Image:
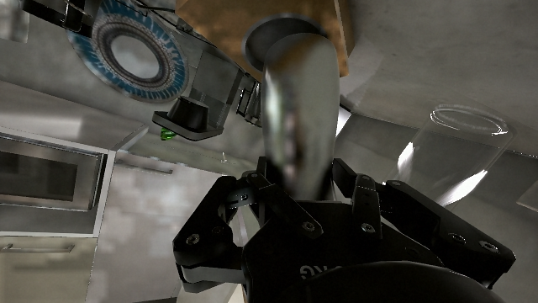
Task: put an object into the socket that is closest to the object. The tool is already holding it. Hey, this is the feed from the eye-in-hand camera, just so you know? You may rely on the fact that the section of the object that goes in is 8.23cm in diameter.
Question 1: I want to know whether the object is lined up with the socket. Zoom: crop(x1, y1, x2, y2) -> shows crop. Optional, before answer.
crop(150, 0, 440, 290)
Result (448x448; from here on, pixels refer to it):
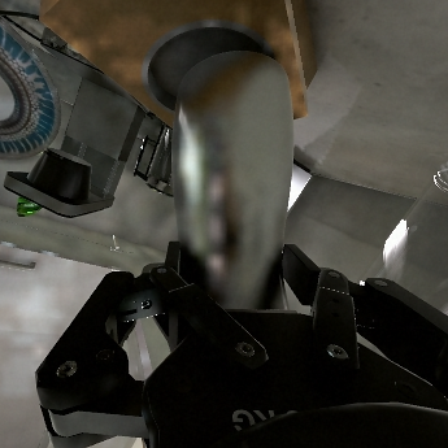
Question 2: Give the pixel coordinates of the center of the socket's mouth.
(206, 83)
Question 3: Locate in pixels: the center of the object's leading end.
(231, 92)
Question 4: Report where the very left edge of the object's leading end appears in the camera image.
(180, 95)
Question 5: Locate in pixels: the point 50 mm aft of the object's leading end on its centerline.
(229, 156)
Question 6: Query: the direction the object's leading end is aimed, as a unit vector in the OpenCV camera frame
[0.04, -0.99, 0.09]
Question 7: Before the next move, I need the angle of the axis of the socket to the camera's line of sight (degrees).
52°
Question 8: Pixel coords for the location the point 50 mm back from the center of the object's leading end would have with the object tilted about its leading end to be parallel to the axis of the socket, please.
(231, 156)
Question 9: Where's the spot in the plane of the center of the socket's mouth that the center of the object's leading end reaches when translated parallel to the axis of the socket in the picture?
(231, 87)
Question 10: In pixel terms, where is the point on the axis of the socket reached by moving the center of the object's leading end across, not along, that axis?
(206, 88)
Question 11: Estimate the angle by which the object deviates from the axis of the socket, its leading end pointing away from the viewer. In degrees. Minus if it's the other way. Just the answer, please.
-1
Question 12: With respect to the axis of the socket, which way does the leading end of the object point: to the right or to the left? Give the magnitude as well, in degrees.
right, 1°
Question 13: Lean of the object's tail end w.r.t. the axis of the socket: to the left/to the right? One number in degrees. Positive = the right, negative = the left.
-1
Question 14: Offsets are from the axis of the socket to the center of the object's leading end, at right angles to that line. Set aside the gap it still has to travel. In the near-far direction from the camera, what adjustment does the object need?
Move it nearer the camera.
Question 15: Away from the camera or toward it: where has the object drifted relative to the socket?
Away from it
